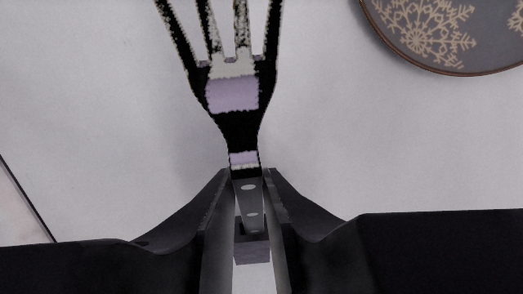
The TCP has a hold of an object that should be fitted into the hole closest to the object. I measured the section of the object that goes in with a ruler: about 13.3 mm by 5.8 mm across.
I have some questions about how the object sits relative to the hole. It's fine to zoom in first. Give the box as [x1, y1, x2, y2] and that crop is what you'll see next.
[180, 190, 280, 290]
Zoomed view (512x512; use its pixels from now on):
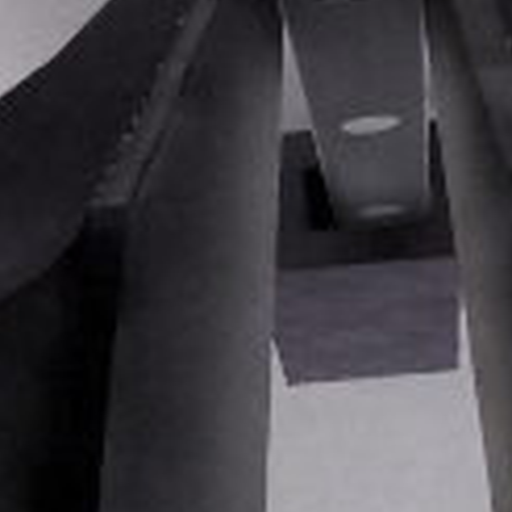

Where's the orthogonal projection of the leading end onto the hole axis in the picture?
[359, 193]

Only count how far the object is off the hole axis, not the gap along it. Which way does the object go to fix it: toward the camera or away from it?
Away from the camera, 2.6 mm.

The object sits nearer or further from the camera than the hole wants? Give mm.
Nearer, 2.6 mm.

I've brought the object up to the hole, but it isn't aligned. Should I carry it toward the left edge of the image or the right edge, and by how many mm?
The left edge, 2.9 mm

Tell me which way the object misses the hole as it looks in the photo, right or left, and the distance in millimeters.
Right, 2.9 millimeters

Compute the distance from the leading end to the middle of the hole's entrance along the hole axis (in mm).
0.5 mm

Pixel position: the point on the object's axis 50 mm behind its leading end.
[370, 118]

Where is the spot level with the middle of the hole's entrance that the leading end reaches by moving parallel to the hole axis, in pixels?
[382, 209]

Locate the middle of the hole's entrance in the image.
[359, 194]

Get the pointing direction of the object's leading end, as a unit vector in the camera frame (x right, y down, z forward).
[0.01, 0.43, 0.90]

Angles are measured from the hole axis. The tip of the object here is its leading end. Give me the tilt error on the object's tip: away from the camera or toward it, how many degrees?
Away from the camera, 9°

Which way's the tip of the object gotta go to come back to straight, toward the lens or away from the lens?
Toward

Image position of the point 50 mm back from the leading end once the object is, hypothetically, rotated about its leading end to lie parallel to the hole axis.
[367, 52]
